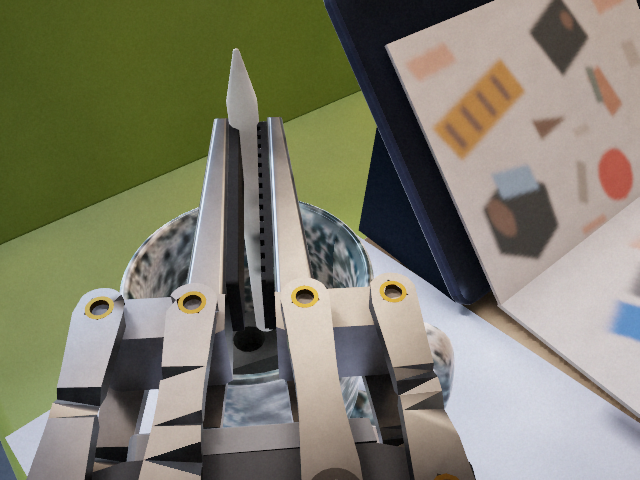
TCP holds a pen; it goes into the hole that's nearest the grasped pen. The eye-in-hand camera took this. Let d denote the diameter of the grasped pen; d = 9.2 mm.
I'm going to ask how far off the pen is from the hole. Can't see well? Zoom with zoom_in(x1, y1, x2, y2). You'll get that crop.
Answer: zoom_in(220, 290, 320, 390)
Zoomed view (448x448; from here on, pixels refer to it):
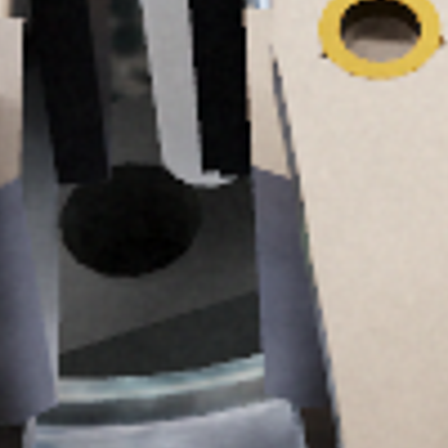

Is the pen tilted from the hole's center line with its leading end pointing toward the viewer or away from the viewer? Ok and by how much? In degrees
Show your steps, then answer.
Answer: If it were straight, the pen would be seen about 39° from end-on
It's seen about 36° from end-on
Its upper end leans 39 - 36 = 3° toward the viewer, so its leading end points away from the viewer
Final answer: 3° away

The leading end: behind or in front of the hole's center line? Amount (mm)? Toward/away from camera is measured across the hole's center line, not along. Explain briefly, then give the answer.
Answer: Leading end at (210, 158), hole at (130, 219)
Gap along the axis ≈ 2.0 mm
Pushed straight in, it lands at (211, 171)
Its miss has a component of 35.3 px away from the viewer
Scale that way ≈ 8.19 px/mm
Offset = 35.3 / 8.19 = 4.3 mm
Final answer: 4.3 mm behind

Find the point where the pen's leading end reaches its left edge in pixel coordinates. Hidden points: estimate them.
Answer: (166, 164)

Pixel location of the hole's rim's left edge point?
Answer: (58, 229)

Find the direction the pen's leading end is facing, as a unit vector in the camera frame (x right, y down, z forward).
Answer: [0.00, 0.69, 0.73]

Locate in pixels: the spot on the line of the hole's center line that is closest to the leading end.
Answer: (128, 206)
